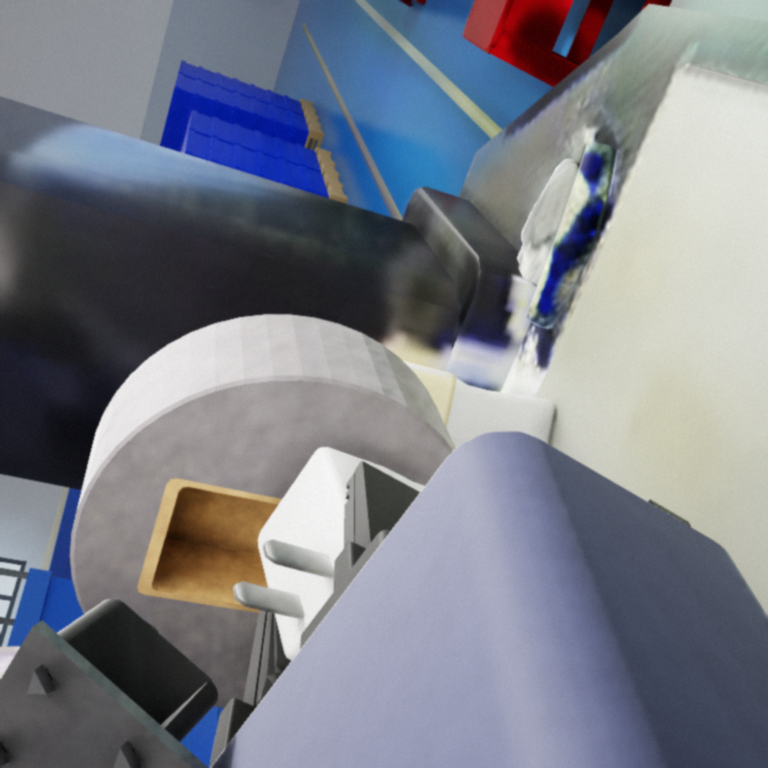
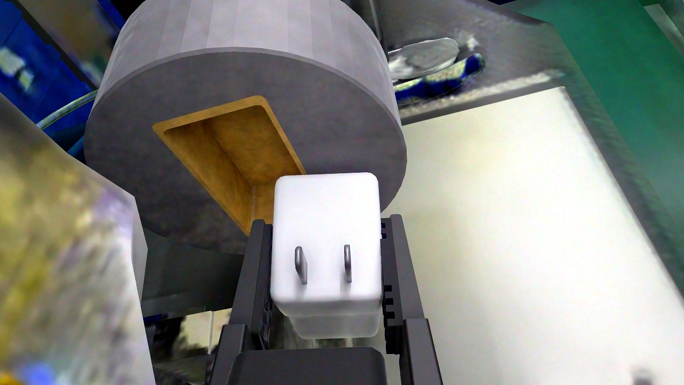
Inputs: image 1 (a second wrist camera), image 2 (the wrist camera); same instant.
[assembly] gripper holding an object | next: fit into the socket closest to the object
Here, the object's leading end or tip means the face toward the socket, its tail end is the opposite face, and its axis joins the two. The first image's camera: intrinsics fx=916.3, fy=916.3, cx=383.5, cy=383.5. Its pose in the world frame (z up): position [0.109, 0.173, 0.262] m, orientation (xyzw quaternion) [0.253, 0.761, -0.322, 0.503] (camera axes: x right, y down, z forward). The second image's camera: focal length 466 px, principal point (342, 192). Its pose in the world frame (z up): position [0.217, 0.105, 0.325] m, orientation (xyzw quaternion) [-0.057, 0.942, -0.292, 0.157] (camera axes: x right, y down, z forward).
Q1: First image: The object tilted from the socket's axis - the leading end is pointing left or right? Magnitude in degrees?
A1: Left, 6°
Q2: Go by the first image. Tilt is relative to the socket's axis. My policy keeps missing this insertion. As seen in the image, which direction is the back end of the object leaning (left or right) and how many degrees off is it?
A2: Right, 6 degrees
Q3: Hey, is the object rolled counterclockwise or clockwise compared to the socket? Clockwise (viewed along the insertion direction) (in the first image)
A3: Clockwise
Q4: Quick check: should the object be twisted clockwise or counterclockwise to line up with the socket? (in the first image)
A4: counterclockwise
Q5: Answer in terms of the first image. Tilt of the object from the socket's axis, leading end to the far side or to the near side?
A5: Near side
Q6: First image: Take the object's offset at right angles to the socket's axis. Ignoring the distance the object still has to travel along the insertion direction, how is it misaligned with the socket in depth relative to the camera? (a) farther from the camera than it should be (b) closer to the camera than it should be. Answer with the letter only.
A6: b
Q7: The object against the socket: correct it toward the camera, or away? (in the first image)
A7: away
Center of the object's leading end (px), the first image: (388, 521)
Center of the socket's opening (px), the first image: (282, 560)
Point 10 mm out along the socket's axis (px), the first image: (285, 583)
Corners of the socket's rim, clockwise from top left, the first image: (180, 485), (413, 530), (373, 626), (149, 589)
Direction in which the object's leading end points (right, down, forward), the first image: [-0.28, -0.55, 0.79]
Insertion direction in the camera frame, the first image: [-0.16, -0.44, 0.88]
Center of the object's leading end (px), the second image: (331, 212)
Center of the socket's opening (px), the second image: (254, 179)
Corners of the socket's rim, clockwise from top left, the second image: (160, 131), (261, 103), (325, 216), (248, 233)
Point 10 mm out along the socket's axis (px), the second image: (253, 201)
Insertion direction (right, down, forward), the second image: [-0.08, -0.79, 0.60]
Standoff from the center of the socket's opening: 6 mm
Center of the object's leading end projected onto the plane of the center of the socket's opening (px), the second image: (330, 199)
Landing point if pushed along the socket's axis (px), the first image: (384, 507)
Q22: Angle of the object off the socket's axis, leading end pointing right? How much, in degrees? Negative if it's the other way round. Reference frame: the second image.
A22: 2
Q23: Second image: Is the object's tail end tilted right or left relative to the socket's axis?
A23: Left
